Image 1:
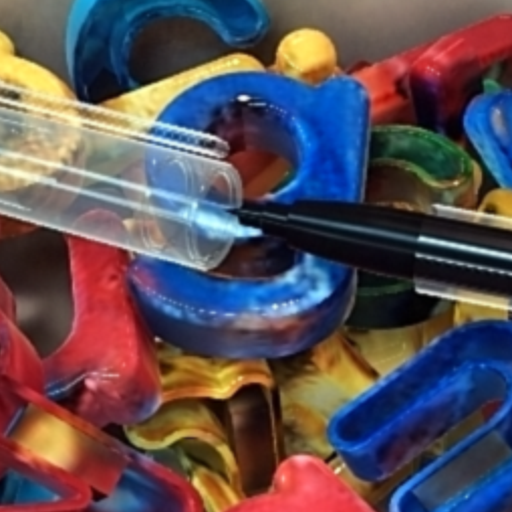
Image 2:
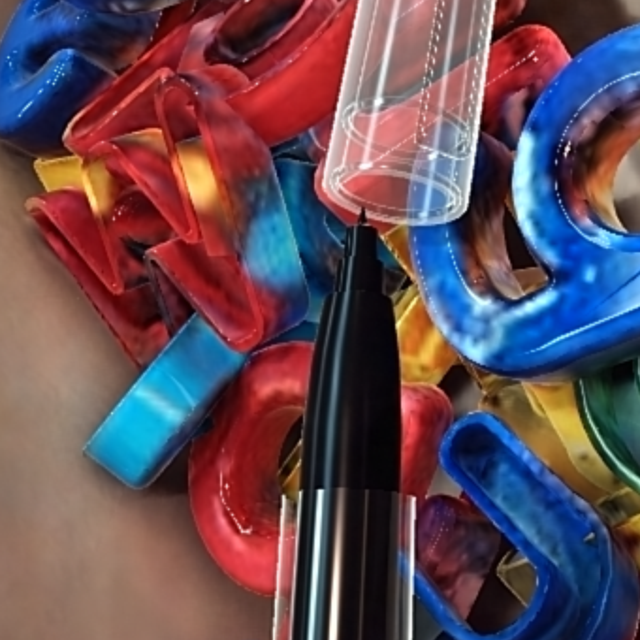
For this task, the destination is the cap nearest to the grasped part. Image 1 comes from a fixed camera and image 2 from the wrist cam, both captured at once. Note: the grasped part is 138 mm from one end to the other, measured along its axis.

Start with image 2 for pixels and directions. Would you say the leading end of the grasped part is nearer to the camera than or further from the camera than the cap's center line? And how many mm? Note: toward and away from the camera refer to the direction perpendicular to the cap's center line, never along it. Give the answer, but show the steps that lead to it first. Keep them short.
Image 2: leading end at (363, 203), cap at (394, 198)
Image 1: leading end at (222, 209), cap at (218, 217)
Let g be the gap along the axis, d the offset away from image 2's camera, and s the offset to the right in image 2
s ≈ -2.1 mm
In image 2 it looks 0.7 mm out along the axis: 0.93 g + 0.36 d + 0.01 s = 0.7
In image 1 it looks -0.8 mm across the axis (down is positive): 0.95 d - 0.31 s = -0.8
Solving: g = 1.4 mm, d = -1.5 mm
Answer: 1.5 mm nearer
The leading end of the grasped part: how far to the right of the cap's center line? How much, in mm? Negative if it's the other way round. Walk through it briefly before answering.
Leading end at (363, 203), cap at (394, 198)
Gap along the axis ≈ 1.4 mm
Pushed straight in, it lands at (366, 185)
Its miss has a component of 30.1 px to the left
Scale that way ≈ 14.4 px/mm
Offset = 30.1 / 14.4 = 2.1 mm
Answer: -2.1
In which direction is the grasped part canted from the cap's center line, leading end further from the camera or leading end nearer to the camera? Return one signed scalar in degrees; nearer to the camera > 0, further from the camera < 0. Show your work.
If it were straight, the grasped part would be seen about 69° from end-on
It's seen about 67° from end-on
Its back end leans 69 - 67 = 2° nearer to the camera, so its leading end points further from the camera
Answer: -2
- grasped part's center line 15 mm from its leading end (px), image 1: (376, 238)
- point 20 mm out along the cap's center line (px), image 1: (412, 268)
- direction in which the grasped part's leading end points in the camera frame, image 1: [-0.97, -0.20, 0.13]
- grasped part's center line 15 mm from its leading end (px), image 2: (353, 421)
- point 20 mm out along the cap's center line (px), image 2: (346, 486)
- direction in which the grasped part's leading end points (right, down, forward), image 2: [0.00, -0.93, 0.37]
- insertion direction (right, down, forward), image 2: [0.13, -0.93, 0.36]
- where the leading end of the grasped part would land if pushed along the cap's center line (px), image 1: (209, 206)
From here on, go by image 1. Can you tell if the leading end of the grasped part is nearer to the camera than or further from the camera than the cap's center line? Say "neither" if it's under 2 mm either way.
nearer
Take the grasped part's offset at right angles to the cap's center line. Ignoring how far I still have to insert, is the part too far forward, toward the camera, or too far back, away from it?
It's too far forward.
